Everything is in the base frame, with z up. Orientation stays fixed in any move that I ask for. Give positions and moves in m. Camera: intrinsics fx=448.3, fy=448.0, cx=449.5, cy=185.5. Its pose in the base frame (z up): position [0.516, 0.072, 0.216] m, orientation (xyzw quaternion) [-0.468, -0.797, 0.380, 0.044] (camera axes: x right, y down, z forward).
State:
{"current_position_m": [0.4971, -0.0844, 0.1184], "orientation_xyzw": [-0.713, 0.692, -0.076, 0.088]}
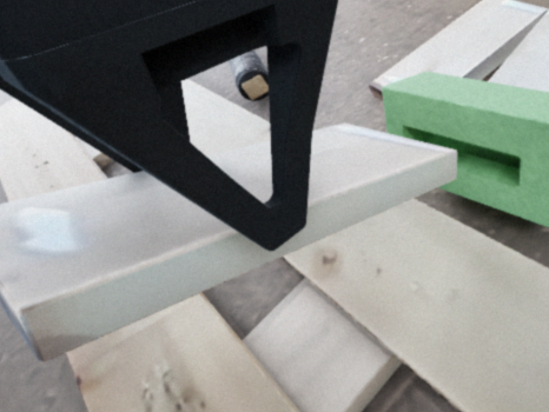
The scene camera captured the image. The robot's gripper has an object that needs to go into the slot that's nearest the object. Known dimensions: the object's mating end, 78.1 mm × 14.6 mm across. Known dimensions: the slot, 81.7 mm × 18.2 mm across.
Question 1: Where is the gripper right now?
[0.4971, -0.0844, 0.1184]
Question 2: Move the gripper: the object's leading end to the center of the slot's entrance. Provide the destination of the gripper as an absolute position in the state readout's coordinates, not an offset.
[0.4726, -0.0720, 0.0941]
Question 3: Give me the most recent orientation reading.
[-0.713, 0.692, -0.076, 0.088]
